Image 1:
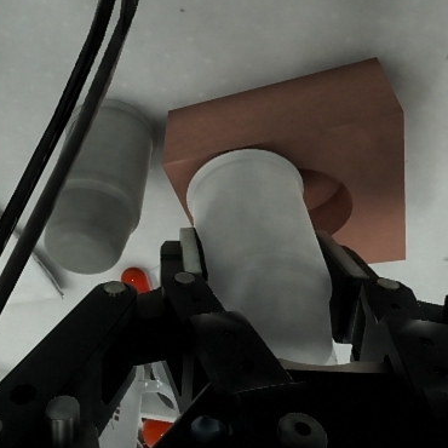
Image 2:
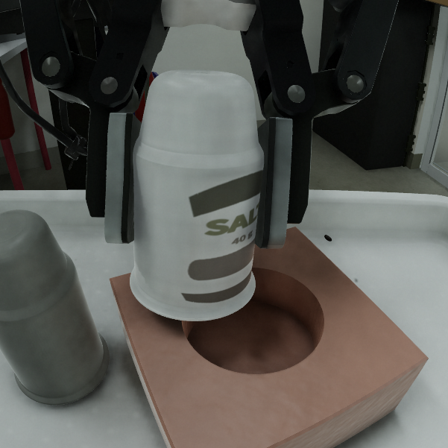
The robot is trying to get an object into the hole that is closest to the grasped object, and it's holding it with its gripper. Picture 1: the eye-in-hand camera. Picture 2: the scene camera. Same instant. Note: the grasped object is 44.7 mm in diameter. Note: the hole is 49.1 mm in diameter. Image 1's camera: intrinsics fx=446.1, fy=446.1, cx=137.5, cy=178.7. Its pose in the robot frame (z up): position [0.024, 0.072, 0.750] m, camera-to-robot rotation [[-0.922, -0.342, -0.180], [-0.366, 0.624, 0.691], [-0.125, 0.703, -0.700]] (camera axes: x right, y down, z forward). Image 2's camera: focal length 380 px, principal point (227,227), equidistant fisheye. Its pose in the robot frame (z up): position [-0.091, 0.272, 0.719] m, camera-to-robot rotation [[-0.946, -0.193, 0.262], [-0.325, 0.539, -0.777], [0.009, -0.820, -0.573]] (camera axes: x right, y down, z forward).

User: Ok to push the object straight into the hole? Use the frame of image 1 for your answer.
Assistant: No. Swing the object's rear end 6 degrees to the left and 6 degrees away from the viewer, pivoting on its leading end. Move the object 0.0169 m to the right and 0.0174 m away from the viewer. Then push it straight in.
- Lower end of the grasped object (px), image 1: (243,193)
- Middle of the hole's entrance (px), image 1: (288,211)
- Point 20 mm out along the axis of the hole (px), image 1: (294,250)
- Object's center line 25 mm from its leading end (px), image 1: (252,239)
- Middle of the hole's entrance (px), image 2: (253,314)
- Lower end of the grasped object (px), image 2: (192,283)
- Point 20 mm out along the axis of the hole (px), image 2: (256,270)
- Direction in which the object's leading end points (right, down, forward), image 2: [-0.08, 0.88, 0.46]
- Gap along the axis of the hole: 0.0038 m
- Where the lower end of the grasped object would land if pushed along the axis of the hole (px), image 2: (193,290)
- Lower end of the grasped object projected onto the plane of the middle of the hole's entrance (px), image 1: (242,186)

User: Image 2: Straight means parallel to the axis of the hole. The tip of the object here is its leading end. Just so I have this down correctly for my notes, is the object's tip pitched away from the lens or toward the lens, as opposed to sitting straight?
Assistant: Toward
